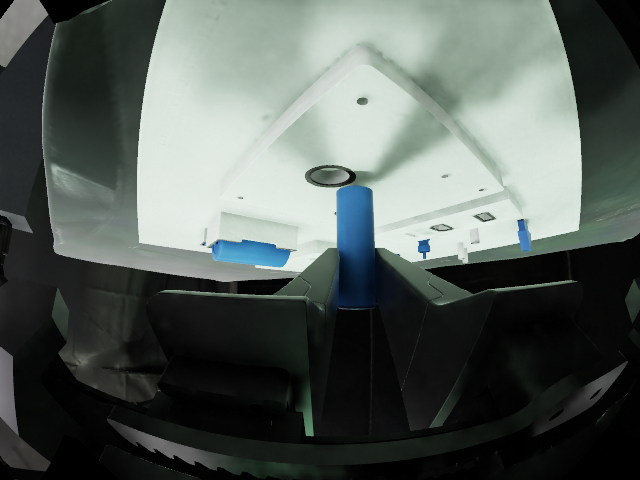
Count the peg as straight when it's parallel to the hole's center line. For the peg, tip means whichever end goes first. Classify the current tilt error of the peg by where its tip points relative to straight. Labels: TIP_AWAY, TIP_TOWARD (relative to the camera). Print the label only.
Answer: TIP_TOWARD

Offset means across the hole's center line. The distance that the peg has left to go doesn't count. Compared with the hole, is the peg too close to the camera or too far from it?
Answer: Too far

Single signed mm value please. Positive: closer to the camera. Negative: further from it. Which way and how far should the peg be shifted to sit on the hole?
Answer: 1.8

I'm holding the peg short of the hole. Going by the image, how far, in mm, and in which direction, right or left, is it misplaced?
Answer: 10.5 mm, right

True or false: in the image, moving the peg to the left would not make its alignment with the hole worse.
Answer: True
